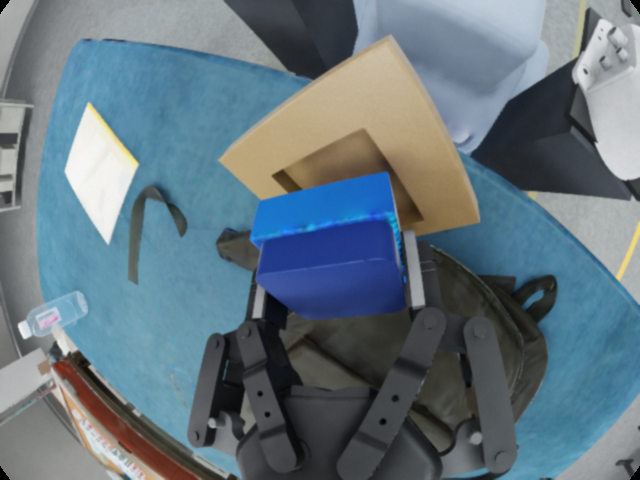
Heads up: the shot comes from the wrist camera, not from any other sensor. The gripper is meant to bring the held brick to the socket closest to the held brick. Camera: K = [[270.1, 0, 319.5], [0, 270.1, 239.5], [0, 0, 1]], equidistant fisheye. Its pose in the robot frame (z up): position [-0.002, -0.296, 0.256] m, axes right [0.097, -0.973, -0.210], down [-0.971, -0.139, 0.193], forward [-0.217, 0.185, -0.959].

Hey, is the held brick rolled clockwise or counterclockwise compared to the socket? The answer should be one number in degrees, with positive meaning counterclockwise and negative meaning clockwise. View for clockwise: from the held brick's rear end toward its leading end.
-19
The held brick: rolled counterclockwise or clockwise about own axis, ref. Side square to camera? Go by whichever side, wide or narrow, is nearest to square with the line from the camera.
counterclockwise
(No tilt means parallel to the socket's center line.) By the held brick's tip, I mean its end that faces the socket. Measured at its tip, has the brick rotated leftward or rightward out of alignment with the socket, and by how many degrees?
Leftward, 14°
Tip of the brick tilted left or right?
Left
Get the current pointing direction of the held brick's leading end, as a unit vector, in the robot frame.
[0.68, 0.17, -0.71]
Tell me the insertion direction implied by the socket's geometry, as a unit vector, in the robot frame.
[0.68, -0.07, -0.73]
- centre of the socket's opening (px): (347, 196)
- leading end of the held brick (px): (339, 225)
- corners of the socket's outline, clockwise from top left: (270, 175), (363, 127), (425, 220), (336, 241)
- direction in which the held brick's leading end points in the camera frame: [0.05, -0.83, 0.56]
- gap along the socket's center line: 22.4 mm
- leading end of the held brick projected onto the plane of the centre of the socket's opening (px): (348, 196)
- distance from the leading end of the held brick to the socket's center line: 0.7 mm
